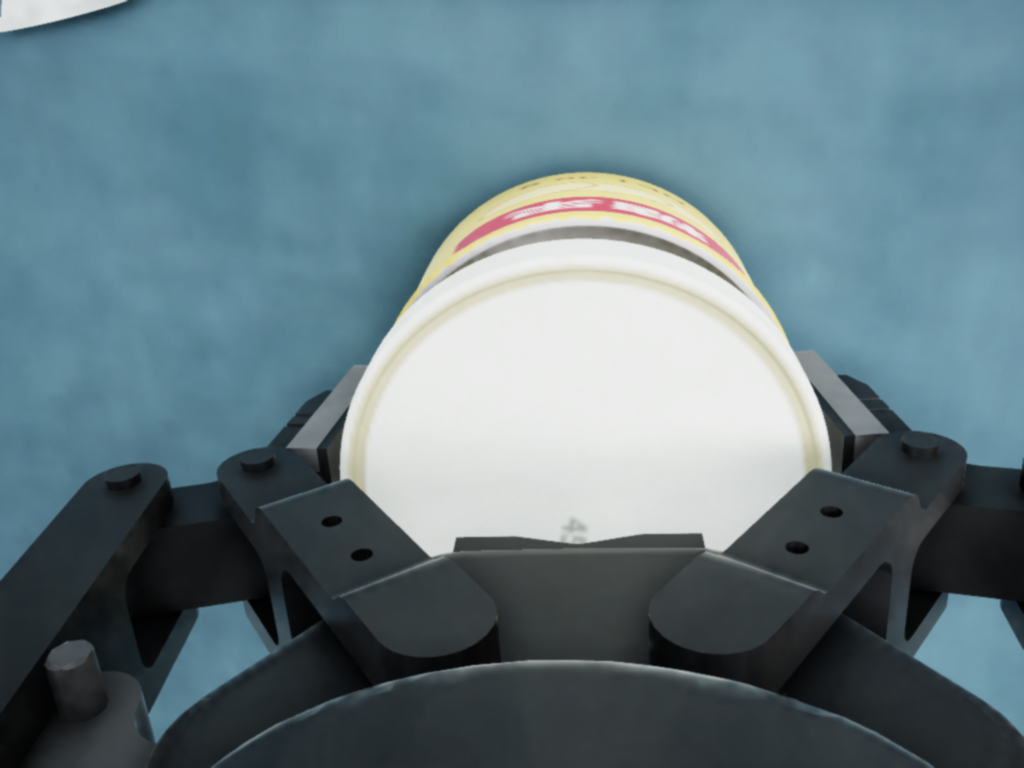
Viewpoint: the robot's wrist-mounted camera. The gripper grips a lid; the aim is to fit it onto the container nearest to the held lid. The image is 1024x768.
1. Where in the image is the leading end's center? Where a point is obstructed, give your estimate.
(581, 464)

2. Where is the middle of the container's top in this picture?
(584, 425)

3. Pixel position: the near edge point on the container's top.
(583, 213)

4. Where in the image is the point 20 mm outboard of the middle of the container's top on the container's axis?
(584, 483)

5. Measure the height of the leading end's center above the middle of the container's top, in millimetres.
8.2 mm

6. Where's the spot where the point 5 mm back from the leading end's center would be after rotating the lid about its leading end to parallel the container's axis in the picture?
(581, 480)

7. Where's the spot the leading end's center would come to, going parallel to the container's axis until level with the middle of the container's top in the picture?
(581, 441)

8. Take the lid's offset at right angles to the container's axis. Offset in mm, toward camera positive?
-3.2 mm

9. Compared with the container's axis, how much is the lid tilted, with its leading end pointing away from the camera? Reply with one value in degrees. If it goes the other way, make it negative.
0
